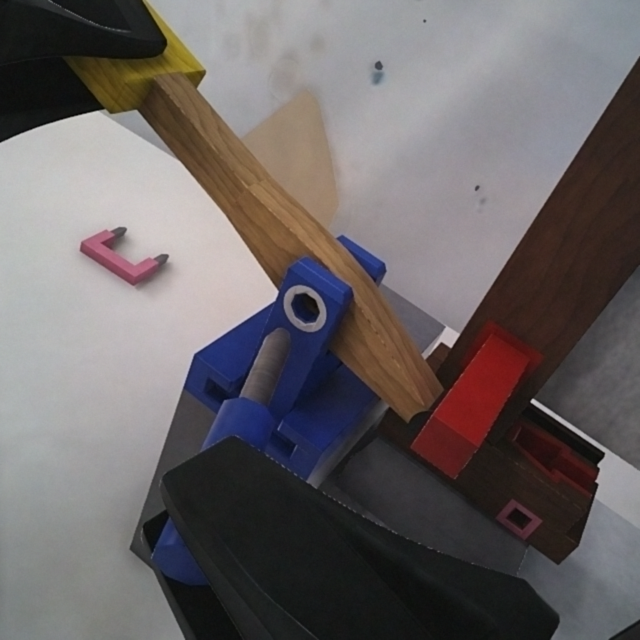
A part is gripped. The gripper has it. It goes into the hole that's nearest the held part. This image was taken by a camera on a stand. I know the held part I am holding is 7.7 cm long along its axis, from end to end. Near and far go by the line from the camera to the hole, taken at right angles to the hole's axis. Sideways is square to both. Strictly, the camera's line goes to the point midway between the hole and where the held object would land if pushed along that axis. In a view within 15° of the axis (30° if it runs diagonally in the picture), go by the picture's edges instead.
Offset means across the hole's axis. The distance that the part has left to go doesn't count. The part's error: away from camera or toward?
Away from the camera.
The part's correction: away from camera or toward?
Toward the camera.
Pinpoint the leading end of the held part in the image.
(282, 333)
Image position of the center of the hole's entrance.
(304, 308)
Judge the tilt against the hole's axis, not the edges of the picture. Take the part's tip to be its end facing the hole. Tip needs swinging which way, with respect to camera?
Toward the camera.
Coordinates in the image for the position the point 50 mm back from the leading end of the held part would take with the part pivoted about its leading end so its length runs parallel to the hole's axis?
(165, 419)
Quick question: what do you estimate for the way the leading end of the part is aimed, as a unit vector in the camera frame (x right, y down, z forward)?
[0.22, -0.61, 0.76]
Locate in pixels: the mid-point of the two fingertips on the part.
(194, 488)
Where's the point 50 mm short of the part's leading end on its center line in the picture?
(226, 465)
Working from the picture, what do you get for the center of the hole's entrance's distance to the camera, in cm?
20.4 cm
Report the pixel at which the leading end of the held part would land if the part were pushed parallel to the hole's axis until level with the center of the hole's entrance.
(300, 320)
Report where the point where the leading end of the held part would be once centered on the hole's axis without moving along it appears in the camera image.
(286, 321)
